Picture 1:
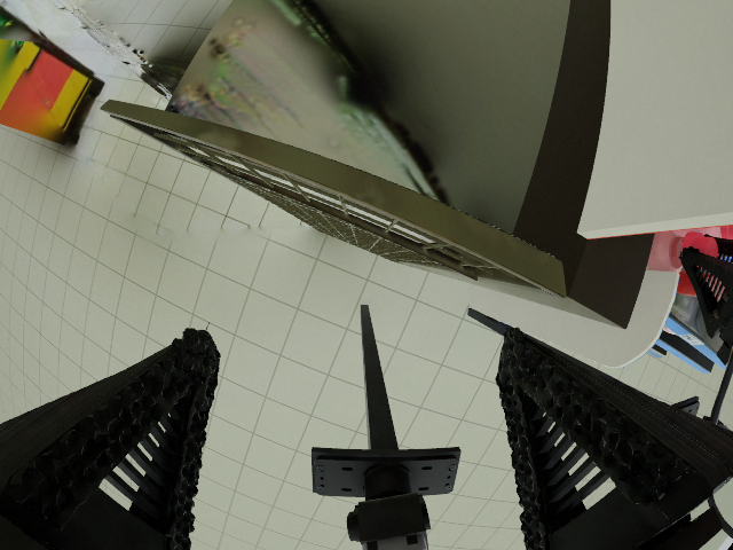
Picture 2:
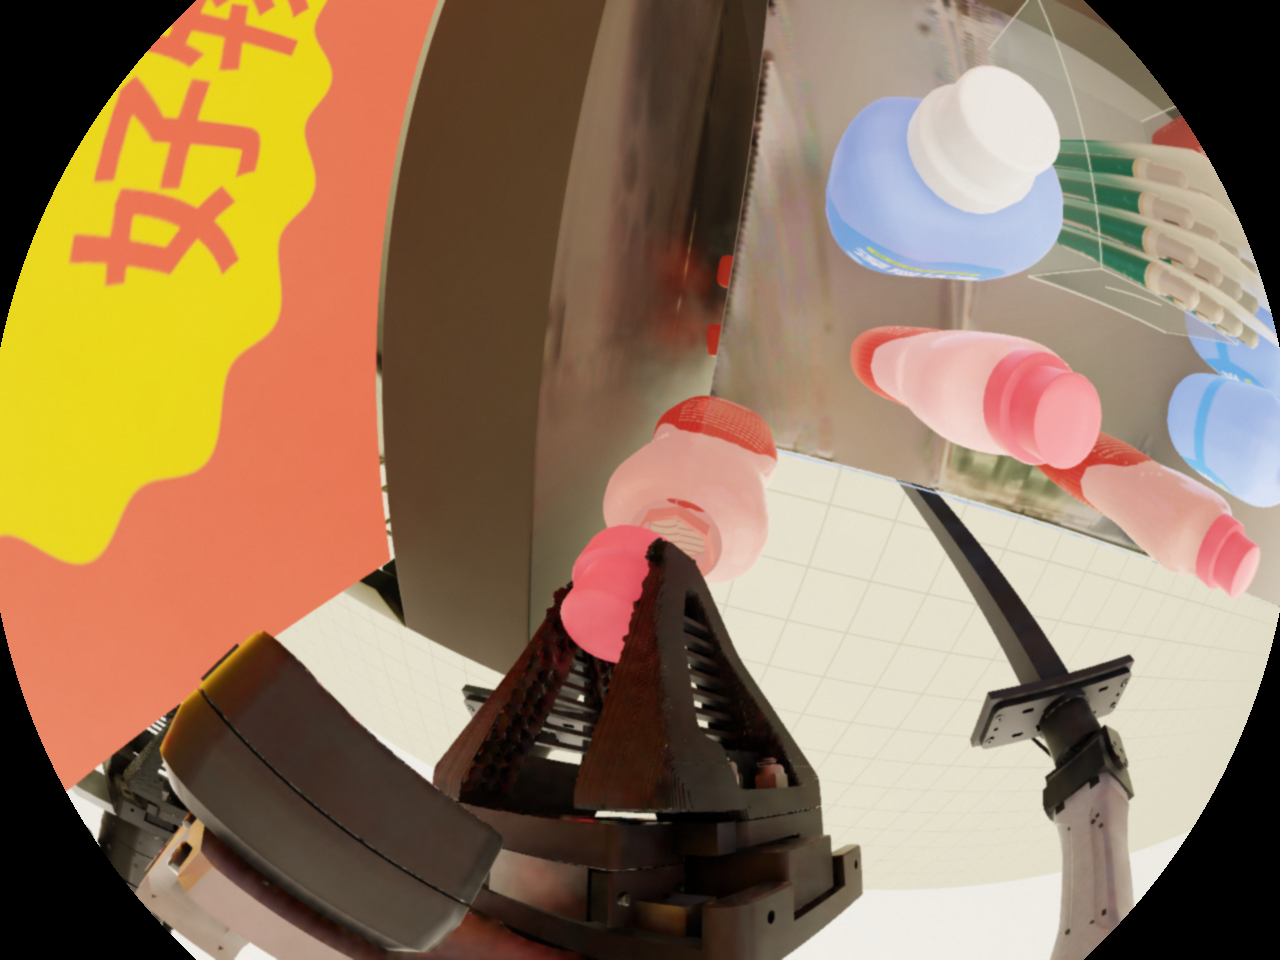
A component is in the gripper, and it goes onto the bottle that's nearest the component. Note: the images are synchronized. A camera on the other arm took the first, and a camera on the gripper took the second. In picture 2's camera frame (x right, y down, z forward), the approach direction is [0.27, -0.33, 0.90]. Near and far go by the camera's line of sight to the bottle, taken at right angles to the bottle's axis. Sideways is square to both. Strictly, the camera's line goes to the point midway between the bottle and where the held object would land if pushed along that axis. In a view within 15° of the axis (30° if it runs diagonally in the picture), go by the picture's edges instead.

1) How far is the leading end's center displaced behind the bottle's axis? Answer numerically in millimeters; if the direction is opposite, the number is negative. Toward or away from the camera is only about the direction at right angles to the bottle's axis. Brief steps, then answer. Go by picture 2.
Picture 2: leading end at [636, 574], bottle at [668, 554]
Picture 1: leading end at [691, 250], bottle at [683, 251]
Let g be the gap along the axis, d the offset away from picture 2's camera, and s the offset to the right in picture 2
s ≈ -6.5 mm
In picture 2 it looks 10.2 mm out along the axis: 0.53 g + 0.85 d + 0.03 s = 10.2
In picture 1 it looks 8.3 mm out along the axis: 0.84 g - 0.33 d + 0.43 s = 8.3
Solving: g = 14.5 mm, d = 3.2 mm
So: 3.2
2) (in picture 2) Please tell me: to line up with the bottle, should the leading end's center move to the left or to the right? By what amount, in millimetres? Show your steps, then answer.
Leading end at [636, 574], bottle at [668, 554]
Gap along the axis ≈ 14.5 mm
Pushed straight on, it lands at [648, 553]
Its miss has a component of 18.8 px to the left
Scale that way ≈ 2.9 px/mm
Offset = 18.8 / 2.9 = 6.5 mm
So: 6.5 mm right
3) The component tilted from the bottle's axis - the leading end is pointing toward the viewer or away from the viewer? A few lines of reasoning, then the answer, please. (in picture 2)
If it were straight, the component would be seen about 36° from end-on
It's seen about 41° from end-on
Its tail end leans 41 - 36 = 5° away from the viewer, so its leading end points toward the viewer
So: toward
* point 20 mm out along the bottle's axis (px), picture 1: [698, 252]
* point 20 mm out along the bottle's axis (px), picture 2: [654, 585]
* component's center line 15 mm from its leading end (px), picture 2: [619, 603]
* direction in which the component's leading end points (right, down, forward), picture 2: [0.32, -0.40, 0.86]
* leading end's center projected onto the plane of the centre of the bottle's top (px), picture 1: [680, 250]
